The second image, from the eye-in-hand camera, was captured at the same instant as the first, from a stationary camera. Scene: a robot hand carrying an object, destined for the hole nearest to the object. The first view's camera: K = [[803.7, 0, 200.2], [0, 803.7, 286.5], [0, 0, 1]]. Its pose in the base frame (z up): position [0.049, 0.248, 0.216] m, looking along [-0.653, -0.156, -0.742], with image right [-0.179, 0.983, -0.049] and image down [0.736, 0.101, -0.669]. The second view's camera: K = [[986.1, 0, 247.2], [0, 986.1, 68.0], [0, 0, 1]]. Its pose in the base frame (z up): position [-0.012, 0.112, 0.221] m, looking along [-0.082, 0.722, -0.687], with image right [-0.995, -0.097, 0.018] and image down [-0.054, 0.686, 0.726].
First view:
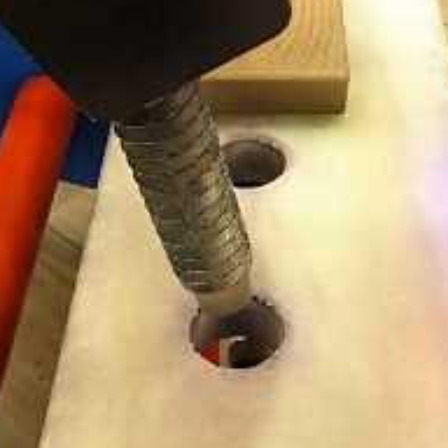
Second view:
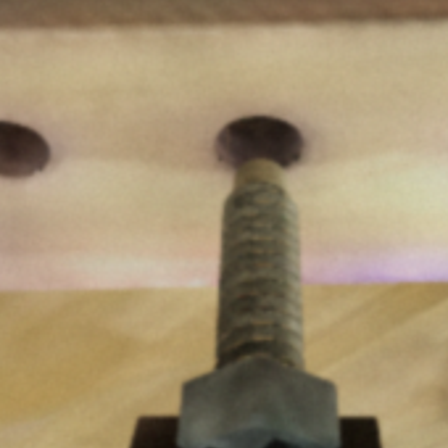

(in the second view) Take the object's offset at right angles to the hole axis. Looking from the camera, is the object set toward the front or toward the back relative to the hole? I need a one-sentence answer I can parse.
It is set toward the front.

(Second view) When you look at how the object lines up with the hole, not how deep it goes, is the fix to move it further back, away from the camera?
Yes

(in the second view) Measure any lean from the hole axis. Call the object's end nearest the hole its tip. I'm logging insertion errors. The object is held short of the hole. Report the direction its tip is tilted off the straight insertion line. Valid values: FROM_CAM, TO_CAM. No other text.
FROM_CAM

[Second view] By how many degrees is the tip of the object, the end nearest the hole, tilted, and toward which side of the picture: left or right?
2° to the right

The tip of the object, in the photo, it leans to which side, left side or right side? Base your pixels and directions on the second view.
right
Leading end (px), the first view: [225, 296]
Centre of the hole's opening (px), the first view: [236, 329]
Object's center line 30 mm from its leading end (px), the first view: [168, 138]
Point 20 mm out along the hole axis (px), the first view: [234, 236]
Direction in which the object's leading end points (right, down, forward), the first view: [0.25, 0.64, 0.73]
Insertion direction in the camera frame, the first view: [0.05, 0.67, 0.74]
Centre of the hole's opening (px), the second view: [258, 146]
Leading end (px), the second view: [260, 177]
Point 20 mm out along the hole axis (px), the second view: [261, 252]
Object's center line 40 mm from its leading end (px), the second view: [258, 396]
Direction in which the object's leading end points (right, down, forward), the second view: [0.02, -0.58, 0.82]
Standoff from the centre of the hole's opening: 7 mm
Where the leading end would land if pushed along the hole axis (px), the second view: [259, 140]
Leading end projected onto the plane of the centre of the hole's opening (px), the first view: [226, 328]

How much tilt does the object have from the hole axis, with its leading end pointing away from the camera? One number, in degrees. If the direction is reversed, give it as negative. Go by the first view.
1

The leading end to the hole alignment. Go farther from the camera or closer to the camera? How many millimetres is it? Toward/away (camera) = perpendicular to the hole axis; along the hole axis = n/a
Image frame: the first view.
0 mm
